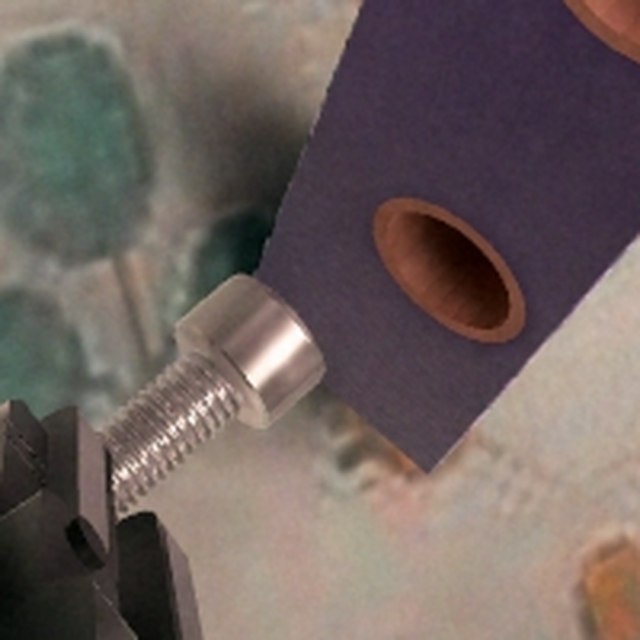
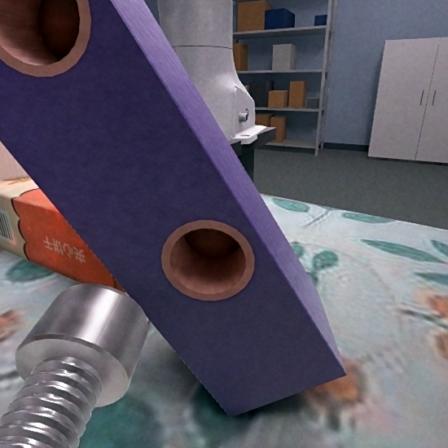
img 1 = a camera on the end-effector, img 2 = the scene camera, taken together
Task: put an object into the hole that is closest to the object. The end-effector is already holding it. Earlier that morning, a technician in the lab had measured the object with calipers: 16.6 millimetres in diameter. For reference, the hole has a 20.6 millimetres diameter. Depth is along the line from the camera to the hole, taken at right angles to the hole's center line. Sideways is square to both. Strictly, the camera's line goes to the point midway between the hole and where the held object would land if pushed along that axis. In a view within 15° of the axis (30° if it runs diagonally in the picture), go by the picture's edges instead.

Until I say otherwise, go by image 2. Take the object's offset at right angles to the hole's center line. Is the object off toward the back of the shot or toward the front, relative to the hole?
Toward the front
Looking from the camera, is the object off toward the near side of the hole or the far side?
Near side
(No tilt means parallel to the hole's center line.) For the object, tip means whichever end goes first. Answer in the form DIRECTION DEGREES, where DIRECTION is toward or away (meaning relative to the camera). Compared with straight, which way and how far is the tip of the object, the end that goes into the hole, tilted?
toward 7
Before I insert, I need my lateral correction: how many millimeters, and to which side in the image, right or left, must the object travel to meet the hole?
16.7 mm, right
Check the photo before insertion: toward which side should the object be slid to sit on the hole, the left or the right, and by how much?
The right, 16.7 mm
